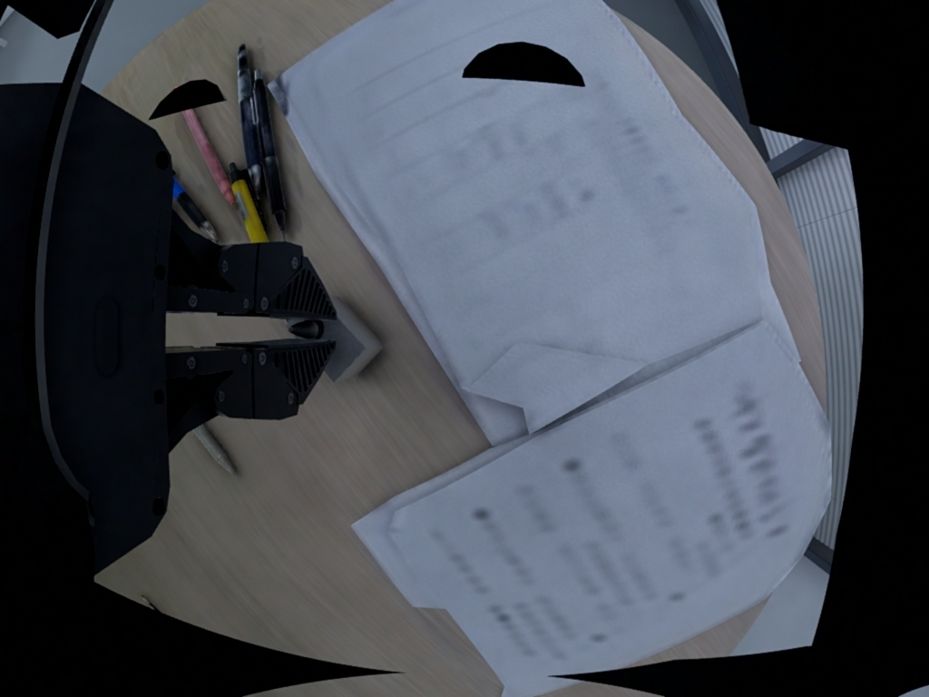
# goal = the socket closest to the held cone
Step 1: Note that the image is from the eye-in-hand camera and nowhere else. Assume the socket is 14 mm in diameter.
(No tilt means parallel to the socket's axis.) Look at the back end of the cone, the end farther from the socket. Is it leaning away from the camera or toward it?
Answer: Away
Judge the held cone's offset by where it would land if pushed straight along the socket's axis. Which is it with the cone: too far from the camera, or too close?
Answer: Too close to the camera, 6.4 mm.
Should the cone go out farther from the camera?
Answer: Yes
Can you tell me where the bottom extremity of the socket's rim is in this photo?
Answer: (312, 341)
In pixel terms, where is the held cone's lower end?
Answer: (310, 329)
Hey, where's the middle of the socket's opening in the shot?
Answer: (312, 328)
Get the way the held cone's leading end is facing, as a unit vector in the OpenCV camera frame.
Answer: [0.14, -0.03, 0.99]
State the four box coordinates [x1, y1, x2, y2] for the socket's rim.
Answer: [301, 315, 324, 341]
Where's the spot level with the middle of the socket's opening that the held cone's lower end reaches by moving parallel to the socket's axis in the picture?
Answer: (323, 329)
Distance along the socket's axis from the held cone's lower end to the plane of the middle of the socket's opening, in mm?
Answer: 15.9 mm
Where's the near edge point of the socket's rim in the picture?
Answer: (324, 328)
